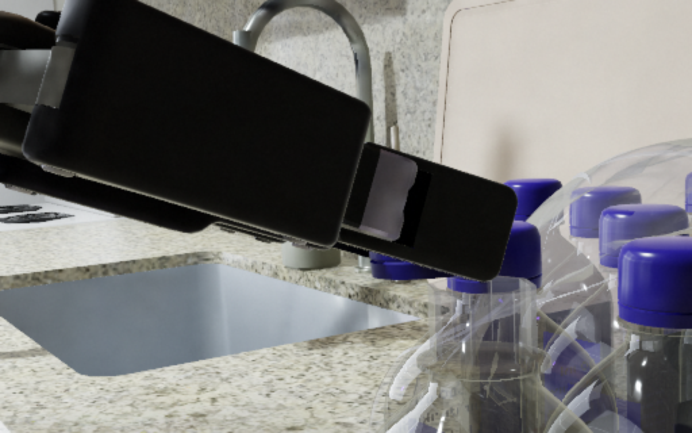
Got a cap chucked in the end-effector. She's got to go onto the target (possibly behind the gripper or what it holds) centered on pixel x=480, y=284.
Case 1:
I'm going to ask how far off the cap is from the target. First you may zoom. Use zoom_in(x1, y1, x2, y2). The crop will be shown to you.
zoom_in(300, 73, 660, 433)
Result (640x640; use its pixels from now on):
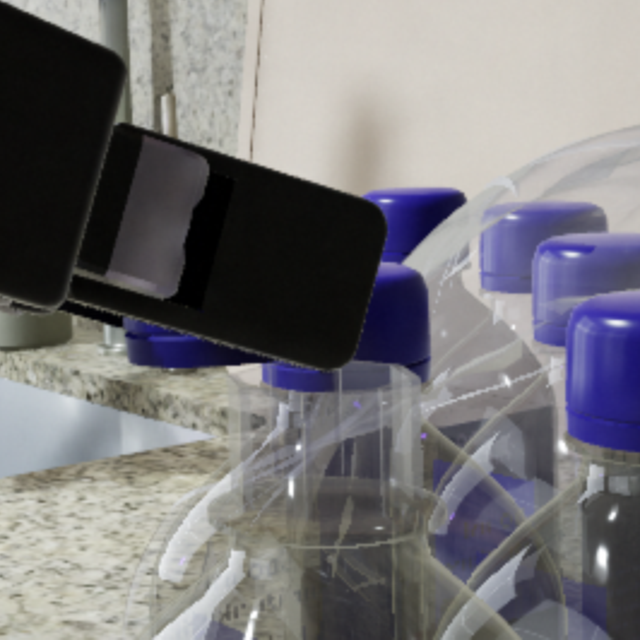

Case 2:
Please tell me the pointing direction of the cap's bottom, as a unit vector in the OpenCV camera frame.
[0.09, 0.99, 0.05]

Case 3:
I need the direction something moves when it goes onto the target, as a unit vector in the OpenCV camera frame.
[0.04, 0.99, 0.11]

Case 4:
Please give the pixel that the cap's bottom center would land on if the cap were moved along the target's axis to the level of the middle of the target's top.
(243, 377)

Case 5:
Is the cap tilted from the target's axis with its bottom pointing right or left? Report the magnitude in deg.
3° right

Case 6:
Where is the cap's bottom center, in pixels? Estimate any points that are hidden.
(242, 351)

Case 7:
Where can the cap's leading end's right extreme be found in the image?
(359, 342)

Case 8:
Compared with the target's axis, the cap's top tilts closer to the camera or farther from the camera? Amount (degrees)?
3° farther

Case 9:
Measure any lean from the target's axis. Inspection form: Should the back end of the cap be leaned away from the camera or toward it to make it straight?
The back end should be leaned 3° toward the camera.

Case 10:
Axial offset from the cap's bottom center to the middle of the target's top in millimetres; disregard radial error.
3 mm

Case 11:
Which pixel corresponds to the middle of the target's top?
(321, 376)

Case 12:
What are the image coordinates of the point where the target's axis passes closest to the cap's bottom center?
(321, 350)

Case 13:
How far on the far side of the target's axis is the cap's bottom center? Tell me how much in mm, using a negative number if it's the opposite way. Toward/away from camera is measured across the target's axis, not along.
+1

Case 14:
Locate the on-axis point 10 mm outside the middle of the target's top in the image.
(319, 301)
